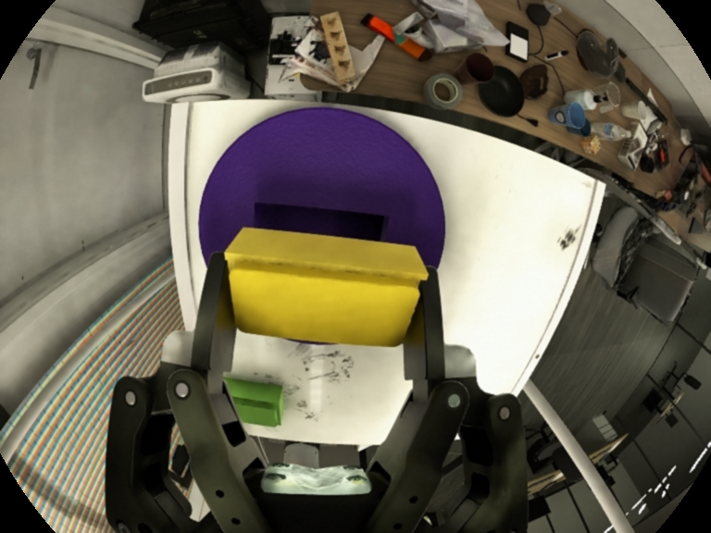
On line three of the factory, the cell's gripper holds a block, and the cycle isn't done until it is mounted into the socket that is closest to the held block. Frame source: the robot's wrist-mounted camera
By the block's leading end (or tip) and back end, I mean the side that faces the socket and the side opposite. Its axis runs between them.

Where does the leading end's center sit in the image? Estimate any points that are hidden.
(325, 273)
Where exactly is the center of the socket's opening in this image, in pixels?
(318, 242)
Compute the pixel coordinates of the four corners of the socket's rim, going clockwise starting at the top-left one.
(254, 202), (389, 216), (378, 279), (253, 267)
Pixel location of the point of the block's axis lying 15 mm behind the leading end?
(323, 297)
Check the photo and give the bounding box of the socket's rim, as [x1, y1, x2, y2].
[253, 202, 389, 279]
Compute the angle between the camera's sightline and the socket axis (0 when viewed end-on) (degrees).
19
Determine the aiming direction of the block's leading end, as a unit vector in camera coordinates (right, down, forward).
[-0.04, -0.52, 0.85]
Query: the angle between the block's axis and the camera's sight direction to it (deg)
33
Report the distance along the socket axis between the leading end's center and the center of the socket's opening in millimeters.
34.9 mm
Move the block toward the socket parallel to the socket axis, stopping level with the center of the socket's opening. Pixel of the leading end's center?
(328, 243)
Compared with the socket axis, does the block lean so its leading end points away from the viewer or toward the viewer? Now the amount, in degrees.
8 degrees toward
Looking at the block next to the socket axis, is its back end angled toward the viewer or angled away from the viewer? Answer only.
Away
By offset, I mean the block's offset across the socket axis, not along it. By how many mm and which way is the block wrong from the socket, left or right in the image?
5.2 mm right
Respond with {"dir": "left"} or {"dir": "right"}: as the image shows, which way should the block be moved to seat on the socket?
{"dir": "left"}
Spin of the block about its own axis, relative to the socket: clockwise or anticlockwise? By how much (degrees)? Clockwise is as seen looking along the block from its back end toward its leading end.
1 degree clockwise
